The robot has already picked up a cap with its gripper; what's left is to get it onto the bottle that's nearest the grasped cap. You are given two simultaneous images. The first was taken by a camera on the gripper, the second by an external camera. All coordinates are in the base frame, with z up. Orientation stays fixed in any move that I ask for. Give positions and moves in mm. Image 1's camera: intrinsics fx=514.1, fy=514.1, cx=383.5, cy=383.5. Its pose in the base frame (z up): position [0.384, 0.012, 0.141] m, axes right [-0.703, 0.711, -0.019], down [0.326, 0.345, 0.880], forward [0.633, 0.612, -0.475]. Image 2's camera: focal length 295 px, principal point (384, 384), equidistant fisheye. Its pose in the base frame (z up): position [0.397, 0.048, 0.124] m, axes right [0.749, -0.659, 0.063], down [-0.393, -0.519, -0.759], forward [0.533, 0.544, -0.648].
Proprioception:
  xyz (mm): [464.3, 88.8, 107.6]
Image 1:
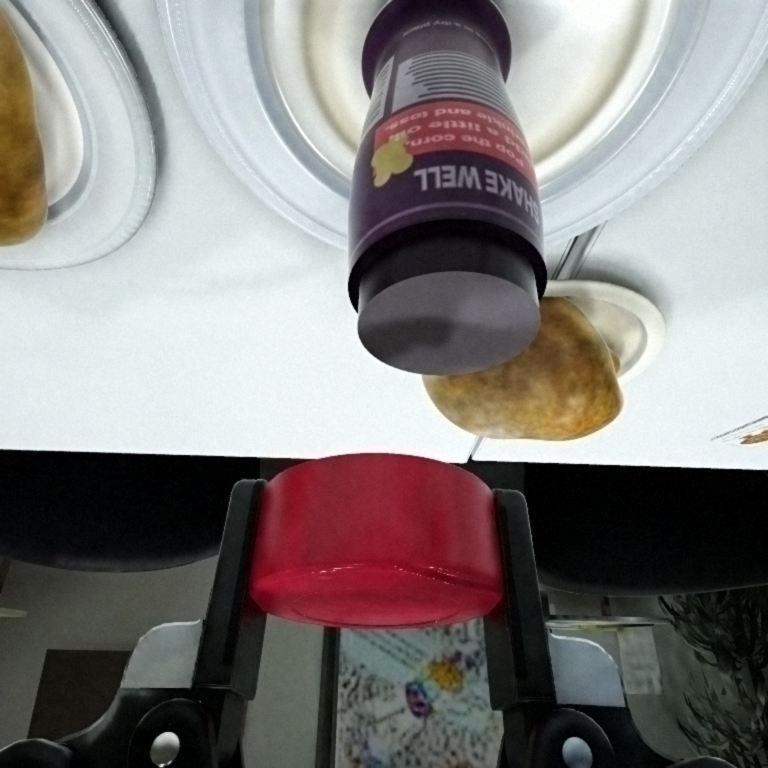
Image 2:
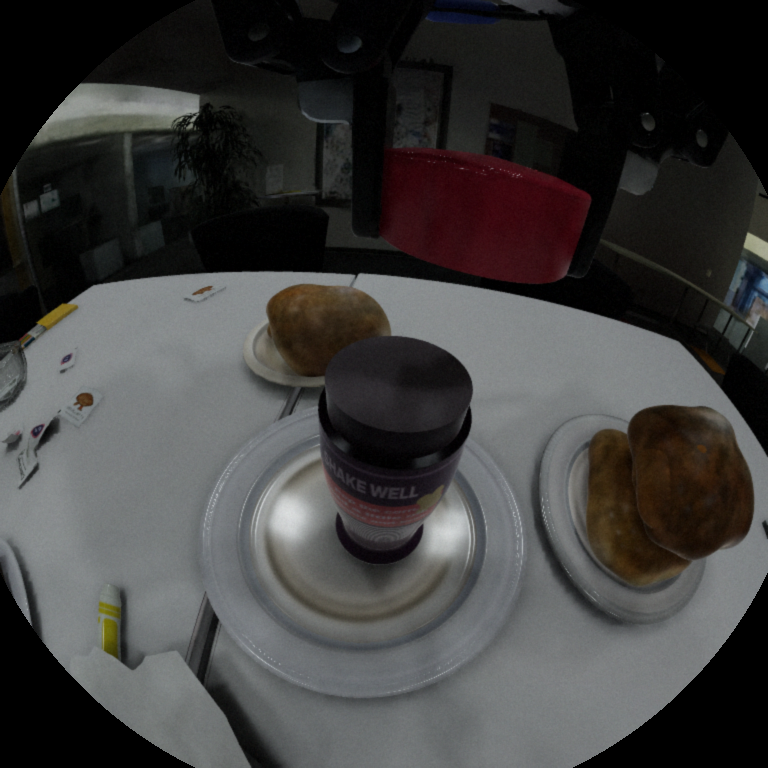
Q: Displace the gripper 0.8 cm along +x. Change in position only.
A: [8.0, 0.0, 0.0]
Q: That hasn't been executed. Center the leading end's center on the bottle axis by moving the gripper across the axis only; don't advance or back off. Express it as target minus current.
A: [-18.7, 3.2, 0.0]
